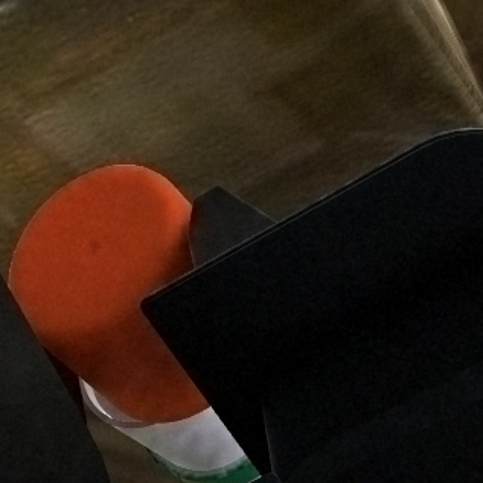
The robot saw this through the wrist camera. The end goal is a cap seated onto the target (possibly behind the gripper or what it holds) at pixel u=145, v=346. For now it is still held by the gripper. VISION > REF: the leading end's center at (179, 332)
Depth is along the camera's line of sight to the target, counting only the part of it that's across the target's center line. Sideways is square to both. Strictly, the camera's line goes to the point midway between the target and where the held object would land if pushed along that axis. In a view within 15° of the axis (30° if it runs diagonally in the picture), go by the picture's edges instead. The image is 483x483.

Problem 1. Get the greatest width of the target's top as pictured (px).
167 px
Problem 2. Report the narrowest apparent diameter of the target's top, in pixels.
130 px
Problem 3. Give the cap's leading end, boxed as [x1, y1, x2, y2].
[97, 248, 265, 423]
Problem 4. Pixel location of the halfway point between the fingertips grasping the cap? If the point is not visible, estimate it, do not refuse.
(134, 280)
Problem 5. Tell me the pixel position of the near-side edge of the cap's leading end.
(243, 377)
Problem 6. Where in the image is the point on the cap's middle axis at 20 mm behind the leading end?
(102, 259)
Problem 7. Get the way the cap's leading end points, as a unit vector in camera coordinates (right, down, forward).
[0.49, 0.59, 0.64]
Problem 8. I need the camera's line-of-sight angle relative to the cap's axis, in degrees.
40°
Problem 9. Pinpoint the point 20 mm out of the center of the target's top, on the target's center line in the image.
(66, 290)
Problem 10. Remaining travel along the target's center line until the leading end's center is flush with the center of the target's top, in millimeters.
3.2 mm
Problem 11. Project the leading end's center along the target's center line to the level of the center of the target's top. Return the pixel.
(190, 340)
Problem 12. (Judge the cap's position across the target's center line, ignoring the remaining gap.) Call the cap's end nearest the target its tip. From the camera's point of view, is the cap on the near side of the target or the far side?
The near side.
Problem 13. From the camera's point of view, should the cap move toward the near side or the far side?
Toward the far side.
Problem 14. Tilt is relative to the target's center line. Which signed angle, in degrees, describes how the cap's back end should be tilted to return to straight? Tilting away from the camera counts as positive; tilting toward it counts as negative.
-3°
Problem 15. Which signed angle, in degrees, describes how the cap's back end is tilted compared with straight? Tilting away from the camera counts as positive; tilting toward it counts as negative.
+3°
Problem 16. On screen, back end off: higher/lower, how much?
Higher, 4°
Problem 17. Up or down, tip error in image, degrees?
Down 4°
